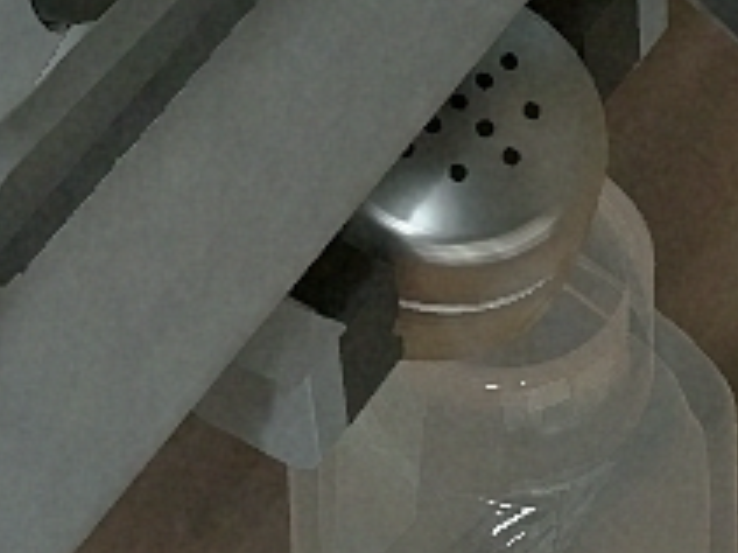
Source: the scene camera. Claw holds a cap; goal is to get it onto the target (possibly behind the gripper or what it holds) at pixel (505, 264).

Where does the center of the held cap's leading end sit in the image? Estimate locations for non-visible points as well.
(415, 207)

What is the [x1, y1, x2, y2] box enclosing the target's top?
[358, 144, 653, 389]

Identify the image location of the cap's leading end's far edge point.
(413, 59)

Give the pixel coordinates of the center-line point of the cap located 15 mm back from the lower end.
(443, 138)

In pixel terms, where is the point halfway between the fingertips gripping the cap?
(426, 228)

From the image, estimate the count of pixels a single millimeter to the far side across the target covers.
8.2

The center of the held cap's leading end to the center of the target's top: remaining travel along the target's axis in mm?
18 mm

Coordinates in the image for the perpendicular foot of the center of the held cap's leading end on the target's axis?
(501, 160)

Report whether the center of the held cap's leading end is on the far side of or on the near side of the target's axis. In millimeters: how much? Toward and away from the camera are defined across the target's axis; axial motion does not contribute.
5 mm to the near side

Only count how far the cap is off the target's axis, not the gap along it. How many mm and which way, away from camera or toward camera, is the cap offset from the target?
5 mm toward the camera.

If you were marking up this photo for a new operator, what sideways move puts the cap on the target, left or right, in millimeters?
Right, 9 mm

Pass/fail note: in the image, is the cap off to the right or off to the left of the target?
Off to the left

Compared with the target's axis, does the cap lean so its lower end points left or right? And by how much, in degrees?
12° left

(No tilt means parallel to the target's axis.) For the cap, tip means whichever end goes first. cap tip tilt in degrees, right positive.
-12

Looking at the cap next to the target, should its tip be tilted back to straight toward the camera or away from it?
Its tip should be tilted back toward the camera.

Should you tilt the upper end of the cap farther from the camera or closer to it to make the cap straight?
farther
